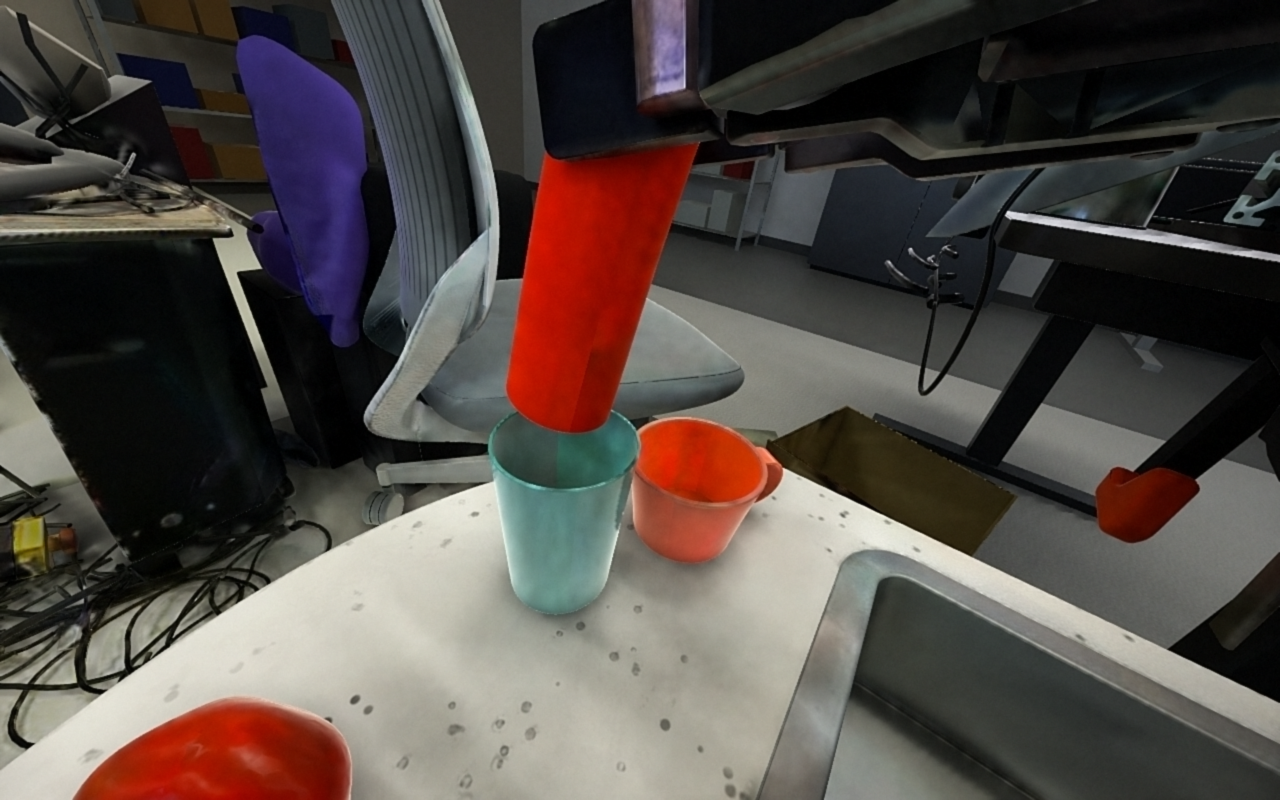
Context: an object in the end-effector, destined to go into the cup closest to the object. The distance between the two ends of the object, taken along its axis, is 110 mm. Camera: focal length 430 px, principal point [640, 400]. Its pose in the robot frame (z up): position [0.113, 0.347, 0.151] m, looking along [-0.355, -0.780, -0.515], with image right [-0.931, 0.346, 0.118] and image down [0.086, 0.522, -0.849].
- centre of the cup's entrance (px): [567, 439]
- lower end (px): [558, 399]
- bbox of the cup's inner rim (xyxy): [492, 401, 637, 489]
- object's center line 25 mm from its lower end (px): [582, 333]
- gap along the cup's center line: 9.9 mm
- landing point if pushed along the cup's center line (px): [558, 425]
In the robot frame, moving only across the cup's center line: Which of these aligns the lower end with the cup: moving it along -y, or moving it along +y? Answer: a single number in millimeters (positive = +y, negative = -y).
8.2
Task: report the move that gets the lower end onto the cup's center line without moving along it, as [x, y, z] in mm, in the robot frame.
[-1.3, 8.2, 0.0]
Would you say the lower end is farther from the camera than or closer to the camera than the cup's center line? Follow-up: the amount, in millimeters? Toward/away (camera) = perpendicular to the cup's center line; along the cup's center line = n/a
7.7 mm farther
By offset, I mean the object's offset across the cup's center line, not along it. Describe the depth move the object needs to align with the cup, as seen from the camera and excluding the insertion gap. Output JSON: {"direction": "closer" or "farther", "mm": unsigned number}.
{"direction": "closer", "mm": 7.7}
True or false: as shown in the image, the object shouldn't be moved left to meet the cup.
True
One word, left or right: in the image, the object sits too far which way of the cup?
left
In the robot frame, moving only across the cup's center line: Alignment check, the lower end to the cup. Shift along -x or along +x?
-x
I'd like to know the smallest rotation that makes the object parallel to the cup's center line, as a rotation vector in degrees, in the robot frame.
[6, 14, 0]
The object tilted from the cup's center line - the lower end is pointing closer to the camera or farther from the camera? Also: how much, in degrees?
3° farther
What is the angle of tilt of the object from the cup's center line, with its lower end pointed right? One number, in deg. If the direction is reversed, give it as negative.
-15
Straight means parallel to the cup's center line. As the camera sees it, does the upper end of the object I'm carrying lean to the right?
Yes
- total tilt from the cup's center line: 15°
